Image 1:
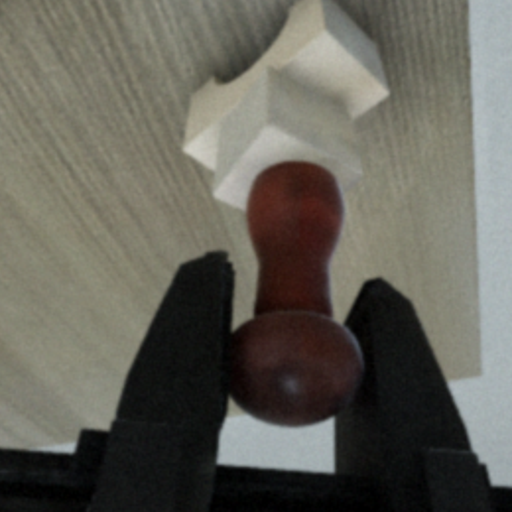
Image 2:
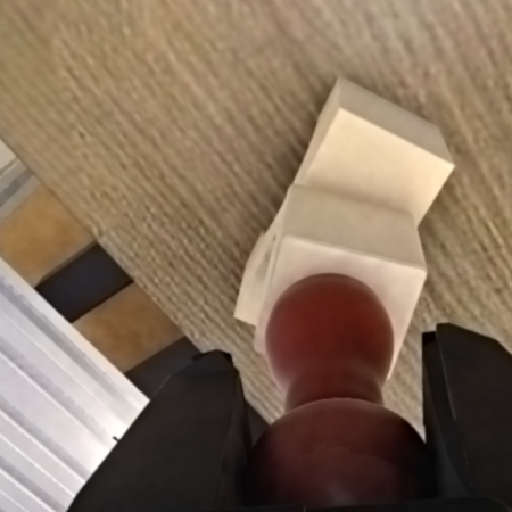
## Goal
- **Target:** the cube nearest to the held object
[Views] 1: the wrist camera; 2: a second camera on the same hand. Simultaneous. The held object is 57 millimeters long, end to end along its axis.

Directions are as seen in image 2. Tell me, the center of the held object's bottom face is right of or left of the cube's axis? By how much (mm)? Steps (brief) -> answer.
Leading end at (328, 324), cube at (338, 314)
Gap along the axis ≈ 2.3 mm
Pushed straight on, it lands at (328, 318)
Its miss has a component of 10.4 px left
Scale that way ≈ 4.9 px/mm
Offset = 10.4 / 4.9 = 2.1 mm
=> left, 2.1 mm
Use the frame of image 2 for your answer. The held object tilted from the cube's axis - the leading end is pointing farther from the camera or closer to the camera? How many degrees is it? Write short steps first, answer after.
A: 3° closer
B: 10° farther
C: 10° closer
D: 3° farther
If it were straight, the held object would be seen about 33° from end-on
It's seen about 30° from end-on
Its tail end leans 33 - 30 = 3° closer to the camera, so its leading end points farther from the camera
=> D
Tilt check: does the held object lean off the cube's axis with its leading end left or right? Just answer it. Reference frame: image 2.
left
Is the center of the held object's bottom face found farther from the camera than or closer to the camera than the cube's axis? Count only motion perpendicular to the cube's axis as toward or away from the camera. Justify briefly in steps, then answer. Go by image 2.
Image 2: leading end at (328, 324), cube at (338, 314)
Image 1: leading end at (296, 192), cube at (286, 187)
Let g be the gap along the axis, d the offset away from image 2's camera, and s the offset to the right in image 2
s ≈ -2.1 mm
In image 2 it looks 2.0 mm out along the axis: 0.53 g + 0.85 d + 0.01 s = 2.0
In image 1 it looks 1.5 mm out along the axis: 0.7 g - 0.66 d - 0.27 s = 1.5
Solving: g = 2.3 mm, d = 1.0 mm
=> farther
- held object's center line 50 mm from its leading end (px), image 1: (291, 381)
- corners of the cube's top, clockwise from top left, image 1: (269, 125), (366, 176), (301, 237), (208, 197)
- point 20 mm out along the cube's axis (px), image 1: (289, 246)
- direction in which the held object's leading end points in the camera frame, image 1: [0.01, -0.68, 0.74]
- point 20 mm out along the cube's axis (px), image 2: (338, 373)
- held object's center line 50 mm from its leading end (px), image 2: (341, 505)
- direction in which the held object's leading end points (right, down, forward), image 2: [-0.04, -0.46, 0.88]
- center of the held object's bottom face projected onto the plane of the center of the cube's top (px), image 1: (295, 186)
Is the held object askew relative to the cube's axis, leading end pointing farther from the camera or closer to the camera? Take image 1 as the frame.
closer
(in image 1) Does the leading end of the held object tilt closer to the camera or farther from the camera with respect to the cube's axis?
closer
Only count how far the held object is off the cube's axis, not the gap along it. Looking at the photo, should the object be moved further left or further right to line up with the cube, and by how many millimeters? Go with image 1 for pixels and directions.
Further left, 2.4 mm
